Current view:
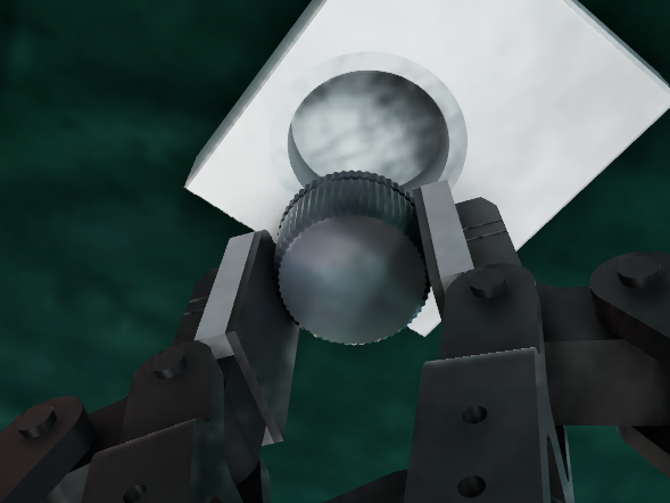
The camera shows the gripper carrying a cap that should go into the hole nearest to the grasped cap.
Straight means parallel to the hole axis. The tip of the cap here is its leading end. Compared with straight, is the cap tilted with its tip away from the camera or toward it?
It's tilted with its tip away from the camera.

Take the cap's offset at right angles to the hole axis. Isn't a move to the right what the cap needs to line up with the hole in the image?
Yes

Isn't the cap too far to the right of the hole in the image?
No

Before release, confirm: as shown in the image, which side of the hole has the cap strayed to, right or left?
Left

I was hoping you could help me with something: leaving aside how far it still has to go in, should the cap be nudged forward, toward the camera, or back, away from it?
forward

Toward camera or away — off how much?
18.7 mm away from the camera.
